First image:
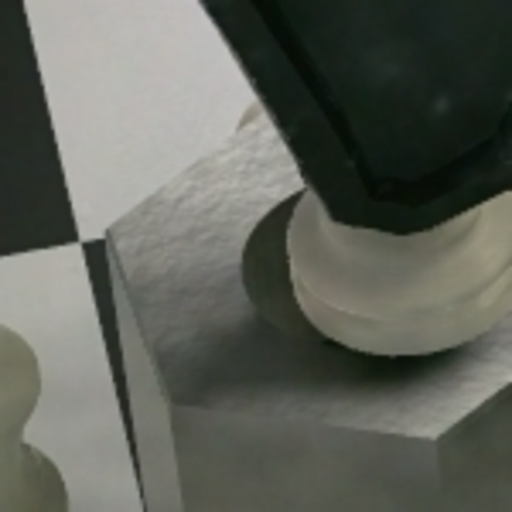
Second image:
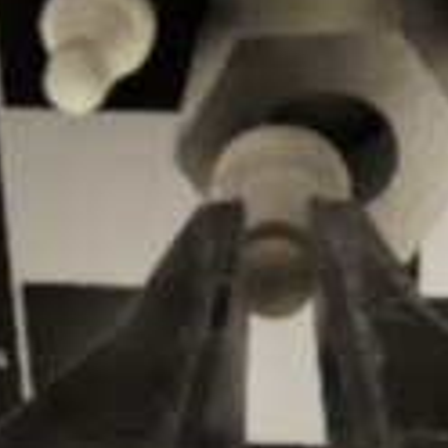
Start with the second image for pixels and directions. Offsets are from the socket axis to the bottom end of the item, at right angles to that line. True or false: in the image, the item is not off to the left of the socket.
False
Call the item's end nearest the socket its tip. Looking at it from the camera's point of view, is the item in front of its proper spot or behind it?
behind
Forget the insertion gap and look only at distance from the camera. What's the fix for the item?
Move it toward the camera.
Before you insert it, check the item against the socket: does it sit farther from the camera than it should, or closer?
Farther
